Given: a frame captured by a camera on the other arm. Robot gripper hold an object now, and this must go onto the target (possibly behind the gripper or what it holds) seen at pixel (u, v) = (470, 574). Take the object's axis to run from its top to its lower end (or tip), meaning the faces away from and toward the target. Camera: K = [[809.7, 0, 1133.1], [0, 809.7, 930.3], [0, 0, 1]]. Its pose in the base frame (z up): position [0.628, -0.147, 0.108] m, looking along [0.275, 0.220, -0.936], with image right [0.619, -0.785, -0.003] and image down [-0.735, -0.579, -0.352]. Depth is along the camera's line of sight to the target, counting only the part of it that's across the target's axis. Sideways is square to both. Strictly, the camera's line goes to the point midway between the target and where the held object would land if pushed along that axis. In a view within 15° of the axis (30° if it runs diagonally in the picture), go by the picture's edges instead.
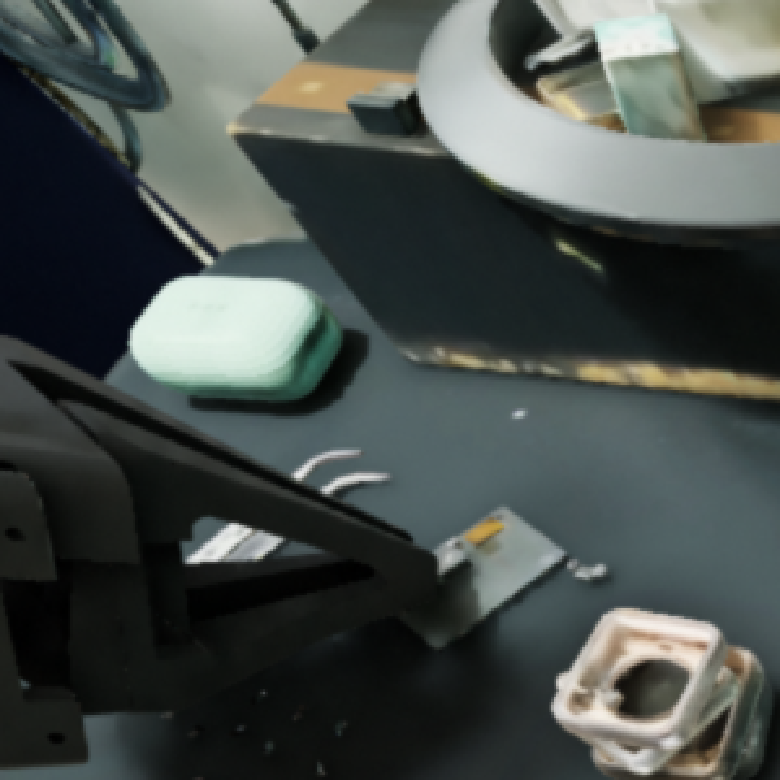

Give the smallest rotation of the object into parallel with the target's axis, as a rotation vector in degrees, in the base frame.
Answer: [-1, 0, 0]
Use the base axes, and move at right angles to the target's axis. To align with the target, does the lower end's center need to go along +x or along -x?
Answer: +x
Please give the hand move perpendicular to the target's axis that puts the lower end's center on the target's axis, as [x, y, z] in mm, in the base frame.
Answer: [11.0, -5.9, 0.0]
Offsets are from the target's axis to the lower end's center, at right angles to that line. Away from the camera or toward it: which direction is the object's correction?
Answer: Toward the camera.
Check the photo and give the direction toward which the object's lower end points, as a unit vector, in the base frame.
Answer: [-0.01, 0.02, -1.00]
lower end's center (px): (425, 581)
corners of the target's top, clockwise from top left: (371, 596), (502, 504), (567, 553), (436, 651)
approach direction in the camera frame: [0.00, 0.35, 0.94]
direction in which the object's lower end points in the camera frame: [-0.02, 0.34, 0.94]
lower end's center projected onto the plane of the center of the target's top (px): (431, 586)
